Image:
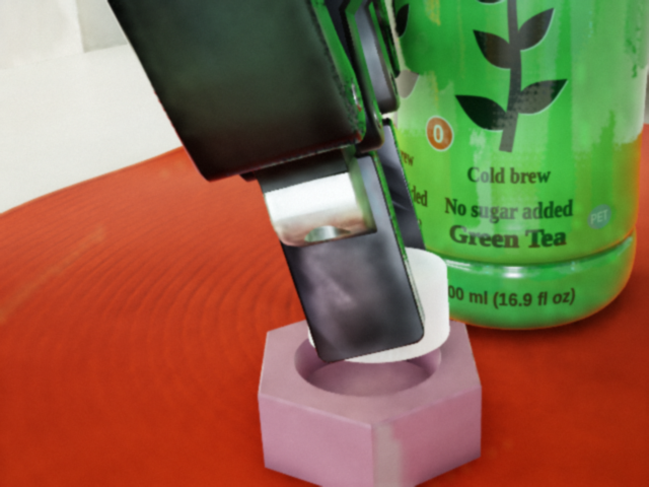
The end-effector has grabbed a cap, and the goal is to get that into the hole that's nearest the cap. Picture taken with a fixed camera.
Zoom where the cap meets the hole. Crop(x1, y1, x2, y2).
crop(260, 190, 530, 460)
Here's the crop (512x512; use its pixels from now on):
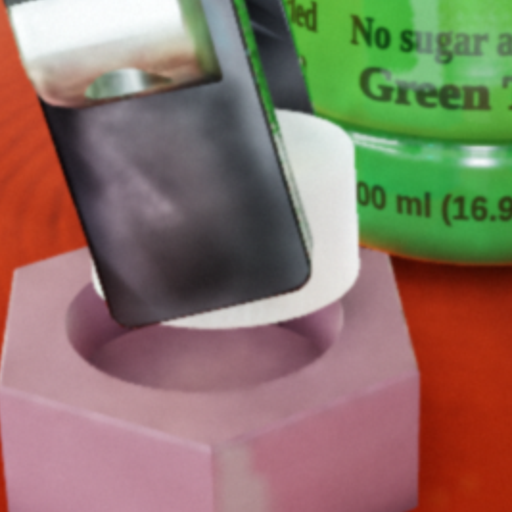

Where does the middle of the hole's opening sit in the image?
(203, 315)

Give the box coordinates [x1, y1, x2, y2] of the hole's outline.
[65, 248, 343, 392]

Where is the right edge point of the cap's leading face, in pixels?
(358, 271)

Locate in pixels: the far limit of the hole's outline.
(201, 248)

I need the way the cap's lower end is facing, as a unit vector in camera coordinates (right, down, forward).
[0.07, 0.96, 0.28]

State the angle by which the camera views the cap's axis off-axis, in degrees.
68

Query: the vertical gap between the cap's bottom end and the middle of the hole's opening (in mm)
4.3

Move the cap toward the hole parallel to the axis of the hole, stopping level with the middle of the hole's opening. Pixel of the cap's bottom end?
(227, 310)

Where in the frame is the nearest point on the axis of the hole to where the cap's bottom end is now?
(202, 282)

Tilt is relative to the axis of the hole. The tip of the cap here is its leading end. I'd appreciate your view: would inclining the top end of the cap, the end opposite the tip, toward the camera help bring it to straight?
Yes

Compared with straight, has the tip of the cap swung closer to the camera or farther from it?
closer

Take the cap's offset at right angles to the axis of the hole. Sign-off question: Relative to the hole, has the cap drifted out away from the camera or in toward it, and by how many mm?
Out away from the camera, 0.8 mm

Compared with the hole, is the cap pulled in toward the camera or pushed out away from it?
Pushed out

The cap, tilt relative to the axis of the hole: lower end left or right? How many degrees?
1° right

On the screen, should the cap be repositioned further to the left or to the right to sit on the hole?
It should be repositioned further to the left.

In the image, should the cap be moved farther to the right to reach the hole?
No

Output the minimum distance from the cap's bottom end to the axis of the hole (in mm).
2.9
